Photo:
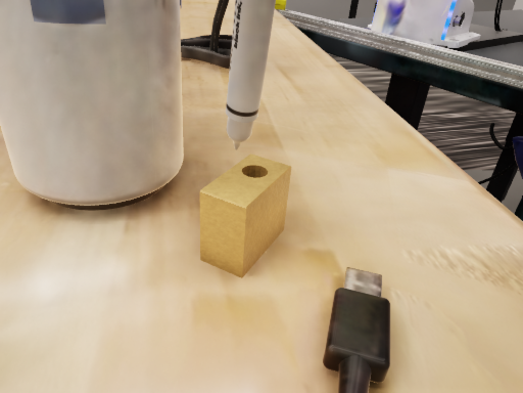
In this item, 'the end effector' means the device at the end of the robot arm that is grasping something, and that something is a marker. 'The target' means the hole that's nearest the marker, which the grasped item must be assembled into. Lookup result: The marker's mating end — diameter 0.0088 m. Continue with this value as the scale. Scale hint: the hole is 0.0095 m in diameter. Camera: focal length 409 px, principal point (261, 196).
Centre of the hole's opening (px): (254, 171)
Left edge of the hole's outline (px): (241, 170)

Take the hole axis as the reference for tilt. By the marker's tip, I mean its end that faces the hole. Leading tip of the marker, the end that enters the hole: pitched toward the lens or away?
Away
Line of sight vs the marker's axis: 52°
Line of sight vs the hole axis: 62°
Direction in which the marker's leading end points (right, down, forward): [-0.16, 0.70, 0.69]
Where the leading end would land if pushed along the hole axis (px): (235, 169)
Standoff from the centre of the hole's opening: 8 mm
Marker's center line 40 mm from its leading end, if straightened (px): (241, 26)
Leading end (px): (236, 149)
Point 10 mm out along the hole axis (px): (256, 145)

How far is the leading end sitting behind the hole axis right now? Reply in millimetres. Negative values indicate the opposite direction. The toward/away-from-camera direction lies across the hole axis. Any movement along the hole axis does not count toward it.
0

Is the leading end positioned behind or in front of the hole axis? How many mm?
0 mm
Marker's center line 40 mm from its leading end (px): (252, 36)

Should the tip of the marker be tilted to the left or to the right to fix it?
The tip should be tilted to the right.
